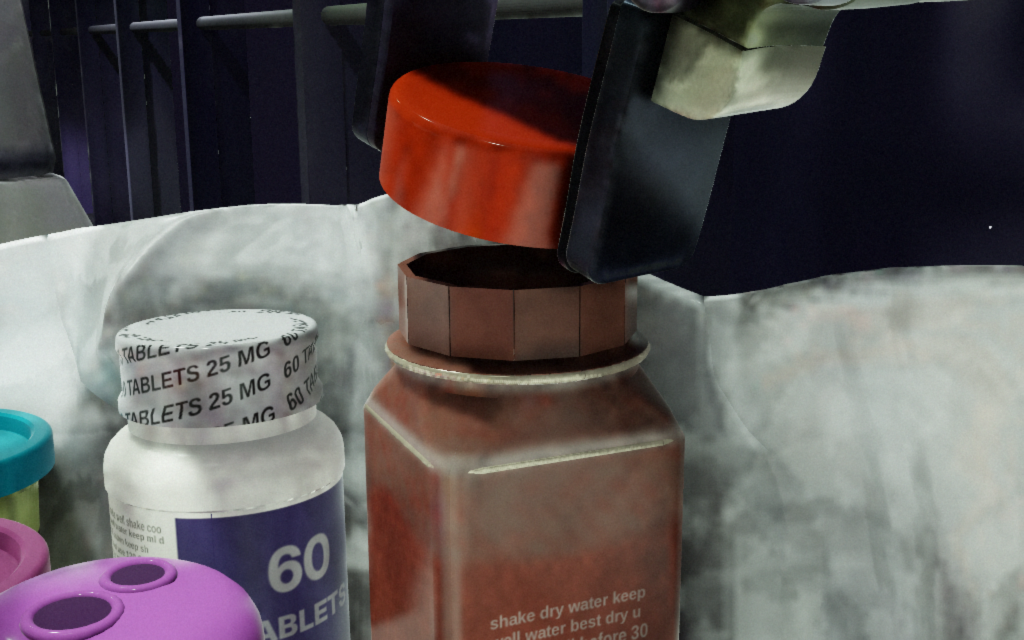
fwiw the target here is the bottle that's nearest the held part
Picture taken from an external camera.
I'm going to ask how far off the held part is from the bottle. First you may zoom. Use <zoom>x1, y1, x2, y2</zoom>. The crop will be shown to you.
<zoom>280, 0, 770, 490</zoom>
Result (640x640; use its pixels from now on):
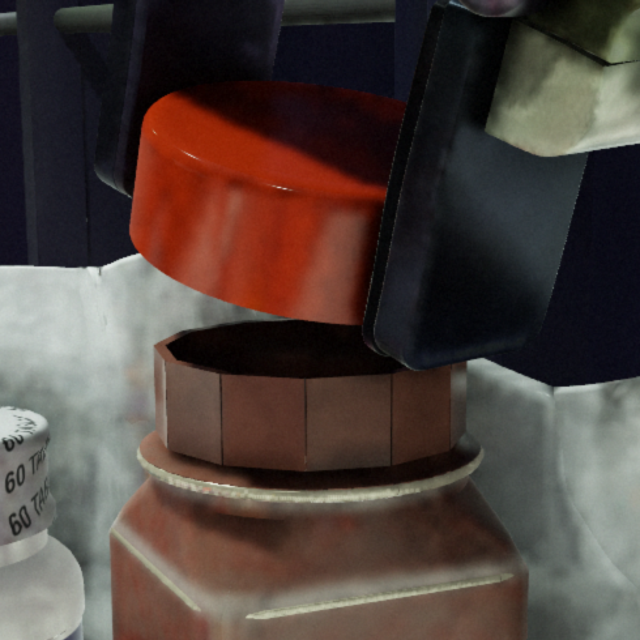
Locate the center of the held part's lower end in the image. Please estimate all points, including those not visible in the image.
[312, 249]
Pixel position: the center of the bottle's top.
[310, 343]
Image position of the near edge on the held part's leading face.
[305, 324]
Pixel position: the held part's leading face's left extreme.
[130, 226]
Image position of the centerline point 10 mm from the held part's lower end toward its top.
[324, 170]
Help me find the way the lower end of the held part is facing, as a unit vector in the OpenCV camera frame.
[-0.14, 0.87, 0.47]
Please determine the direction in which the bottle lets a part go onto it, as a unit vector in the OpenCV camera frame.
[0.01, 0.97, 0.23]
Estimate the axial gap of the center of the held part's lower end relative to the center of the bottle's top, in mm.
11.4
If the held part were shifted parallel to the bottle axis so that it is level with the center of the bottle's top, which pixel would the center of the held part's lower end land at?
[312, 342]
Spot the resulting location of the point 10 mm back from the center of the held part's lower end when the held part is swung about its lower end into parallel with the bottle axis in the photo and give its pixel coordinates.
[312, 165]
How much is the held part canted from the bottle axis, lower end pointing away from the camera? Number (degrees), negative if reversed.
+15
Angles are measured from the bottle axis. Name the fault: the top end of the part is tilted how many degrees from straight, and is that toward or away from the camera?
15 degrees toward the camera
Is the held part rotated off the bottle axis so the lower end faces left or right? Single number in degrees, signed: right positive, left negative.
-8
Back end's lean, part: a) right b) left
a
